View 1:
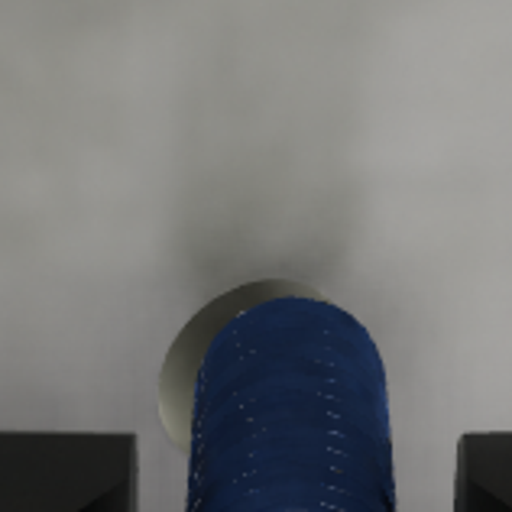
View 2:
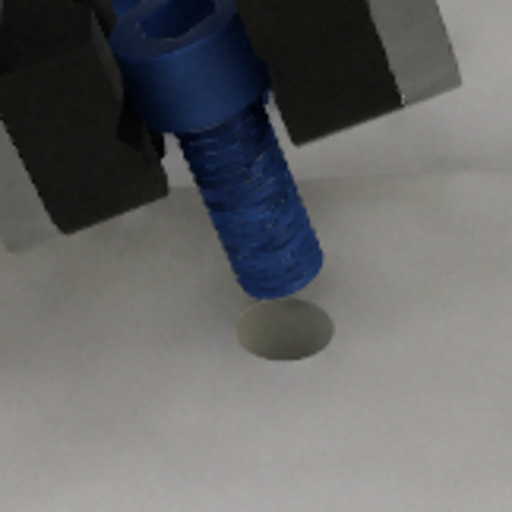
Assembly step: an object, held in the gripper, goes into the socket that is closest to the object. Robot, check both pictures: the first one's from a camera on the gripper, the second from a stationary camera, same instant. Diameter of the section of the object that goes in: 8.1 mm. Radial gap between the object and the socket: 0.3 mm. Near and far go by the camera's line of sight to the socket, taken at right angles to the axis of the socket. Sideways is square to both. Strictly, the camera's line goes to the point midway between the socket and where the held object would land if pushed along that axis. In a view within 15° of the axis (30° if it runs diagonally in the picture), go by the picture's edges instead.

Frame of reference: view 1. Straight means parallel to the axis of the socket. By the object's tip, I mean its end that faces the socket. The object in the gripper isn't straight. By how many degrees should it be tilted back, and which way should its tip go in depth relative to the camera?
14°, tip toward the camera

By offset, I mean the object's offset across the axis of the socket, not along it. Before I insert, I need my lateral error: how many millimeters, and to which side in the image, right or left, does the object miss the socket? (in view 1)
1.2 mm, right

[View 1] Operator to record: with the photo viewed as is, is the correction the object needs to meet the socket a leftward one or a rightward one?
Leftward

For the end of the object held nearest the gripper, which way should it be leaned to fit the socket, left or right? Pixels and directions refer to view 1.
right

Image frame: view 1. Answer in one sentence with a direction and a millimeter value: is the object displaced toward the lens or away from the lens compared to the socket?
It is displaced 2.3 mm toward the lens.

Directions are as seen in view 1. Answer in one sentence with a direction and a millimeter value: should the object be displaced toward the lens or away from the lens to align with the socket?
It should be displaced 2.3 mm away from the lens.

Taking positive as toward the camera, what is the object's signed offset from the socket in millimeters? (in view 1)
+2.3 mm
